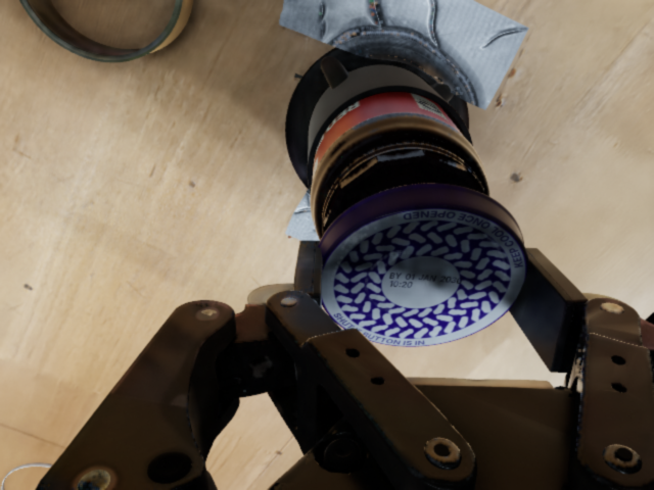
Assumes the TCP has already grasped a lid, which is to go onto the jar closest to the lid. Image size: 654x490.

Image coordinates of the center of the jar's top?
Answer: (408, 236)

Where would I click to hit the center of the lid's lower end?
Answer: (417, 264)

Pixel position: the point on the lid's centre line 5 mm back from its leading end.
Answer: (419, 275)

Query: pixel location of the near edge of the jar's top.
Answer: (385, 159)

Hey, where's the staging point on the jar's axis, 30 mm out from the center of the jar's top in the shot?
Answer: (421, 281)

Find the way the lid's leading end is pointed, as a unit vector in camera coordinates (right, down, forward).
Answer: [0.01, -0.69, 0.72]

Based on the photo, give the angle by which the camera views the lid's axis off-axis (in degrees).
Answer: 47

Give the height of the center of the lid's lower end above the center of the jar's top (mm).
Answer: 18.3

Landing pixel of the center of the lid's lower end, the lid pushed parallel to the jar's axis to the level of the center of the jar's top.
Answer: (409, 238)

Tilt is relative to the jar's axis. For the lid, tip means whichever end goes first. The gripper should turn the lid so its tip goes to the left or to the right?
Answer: So the tip goes to the left.

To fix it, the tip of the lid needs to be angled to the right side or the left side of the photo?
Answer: It needs to be angled to the left side.

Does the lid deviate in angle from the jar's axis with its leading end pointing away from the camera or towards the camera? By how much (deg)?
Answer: 15 degrees towards

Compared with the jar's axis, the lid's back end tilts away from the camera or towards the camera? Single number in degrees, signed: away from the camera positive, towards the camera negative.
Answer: +15

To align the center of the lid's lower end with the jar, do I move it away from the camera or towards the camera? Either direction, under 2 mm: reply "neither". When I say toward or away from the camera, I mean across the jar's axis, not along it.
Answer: neither

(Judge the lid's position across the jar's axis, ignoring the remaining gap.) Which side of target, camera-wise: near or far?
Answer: Far.
